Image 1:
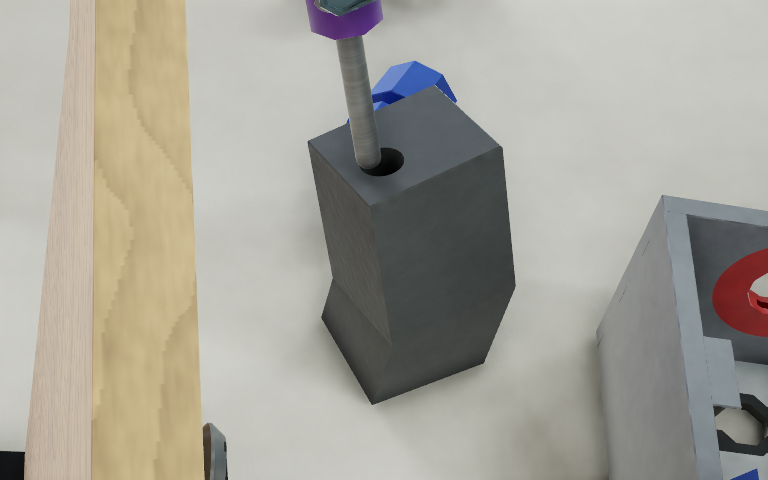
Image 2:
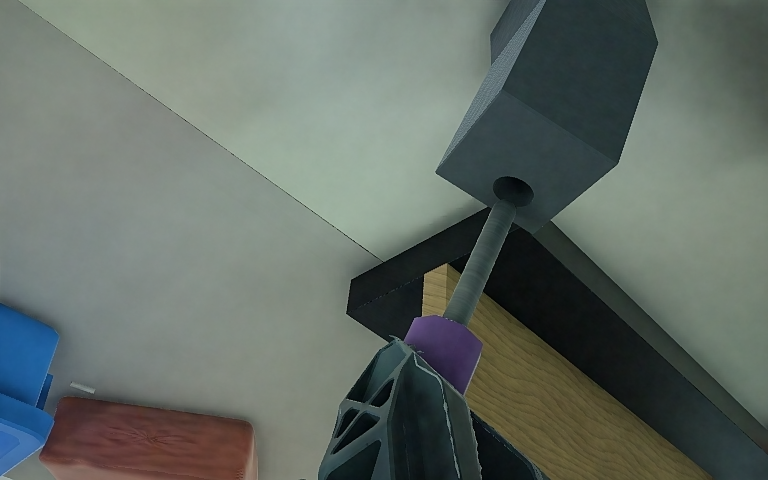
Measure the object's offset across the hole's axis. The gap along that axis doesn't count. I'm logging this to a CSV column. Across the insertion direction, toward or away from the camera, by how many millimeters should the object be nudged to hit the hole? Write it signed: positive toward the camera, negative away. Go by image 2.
3.6
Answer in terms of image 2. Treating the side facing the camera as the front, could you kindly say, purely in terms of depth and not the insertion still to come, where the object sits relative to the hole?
Behind it
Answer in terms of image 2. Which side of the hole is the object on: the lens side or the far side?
the far side
